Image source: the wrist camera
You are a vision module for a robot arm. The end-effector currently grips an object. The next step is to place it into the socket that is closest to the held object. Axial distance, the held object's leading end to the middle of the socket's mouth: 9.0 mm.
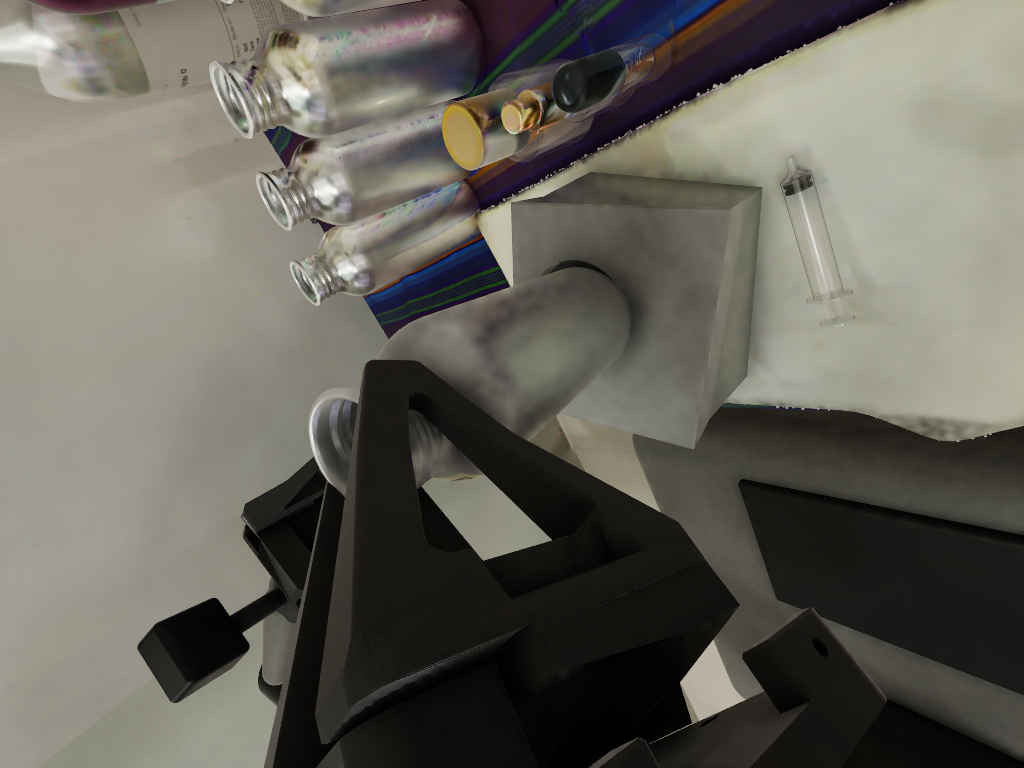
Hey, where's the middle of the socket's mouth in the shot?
(575, 312)

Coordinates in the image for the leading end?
(580, 320)

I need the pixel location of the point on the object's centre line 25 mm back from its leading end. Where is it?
(560, 332)

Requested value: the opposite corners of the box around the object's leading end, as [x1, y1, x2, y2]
[533, 267, 631, 369]

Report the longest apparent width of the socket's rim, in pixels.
103 px

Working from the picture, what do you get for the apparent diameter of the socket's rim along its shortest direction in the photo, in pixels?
91 px

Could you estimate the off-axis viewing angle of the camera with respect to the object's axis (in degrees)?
25°

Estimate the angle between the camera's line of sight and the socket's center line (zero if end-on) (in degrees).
30°

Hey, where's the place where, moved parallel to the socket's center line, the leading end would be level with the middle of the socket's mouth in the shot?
(587, 315)

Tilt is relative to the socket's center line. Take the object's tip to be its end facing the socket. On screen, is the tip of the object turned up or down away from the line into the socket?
down

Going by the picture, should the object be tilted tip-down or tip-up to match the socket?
tip-up

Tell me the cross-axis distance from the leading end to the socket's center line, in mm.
6.8 mm
